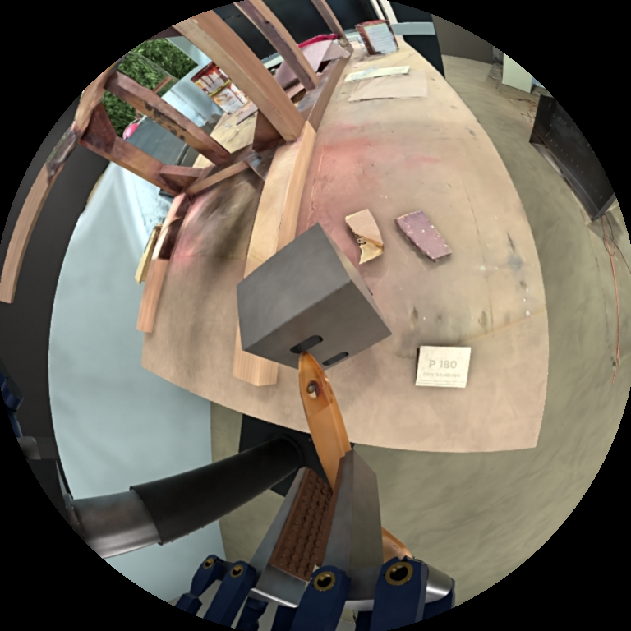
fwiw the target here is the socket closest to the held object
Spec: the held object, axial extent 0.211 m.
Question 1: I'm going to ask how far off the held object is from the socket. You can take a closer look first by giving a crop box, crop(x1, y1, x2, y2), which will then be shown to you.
crop(240, 270, 410, 440)
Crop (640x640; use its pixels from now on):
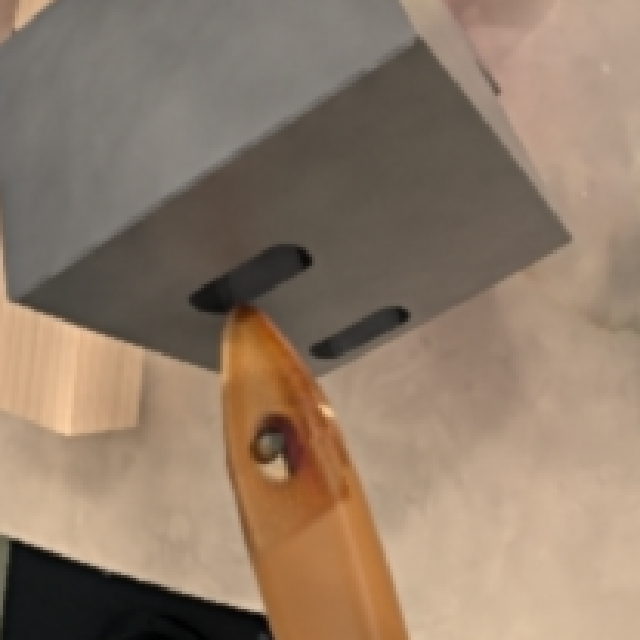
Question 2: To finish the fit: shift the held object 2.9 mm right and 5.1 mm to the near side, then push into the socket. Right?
Not yet. Tilt the held object's tail end 13° to the far side, pivoting on its leading end. Then make that move, and guide it straight in.
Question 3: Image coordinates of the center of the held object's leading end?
[241, 305]
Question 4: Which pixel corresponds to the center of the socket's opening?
[250, 281]
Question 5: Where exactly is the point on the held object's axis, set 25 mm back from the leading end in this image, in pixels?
[274, 417]
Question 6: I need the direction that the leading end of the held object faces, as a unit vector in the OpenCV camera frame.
[-0.25, -0.63, 0.73]
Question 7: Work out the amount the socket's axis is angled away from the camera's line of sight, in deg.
62
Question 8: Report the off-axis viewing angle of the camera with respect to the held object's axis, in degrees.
51
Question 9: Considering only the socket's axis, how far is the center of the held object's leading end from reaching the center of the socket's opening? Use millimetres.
1.7 mm
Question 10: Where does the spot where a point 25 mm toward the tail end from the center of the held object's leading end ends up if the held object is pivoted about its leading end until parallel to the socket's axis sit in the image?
[278, 430]
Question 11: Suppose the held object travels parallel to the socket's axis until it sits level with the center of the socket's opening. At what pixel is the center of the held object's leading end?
[239, 297]
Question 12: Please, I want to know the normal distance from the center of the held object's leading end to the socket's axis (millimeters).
5.9
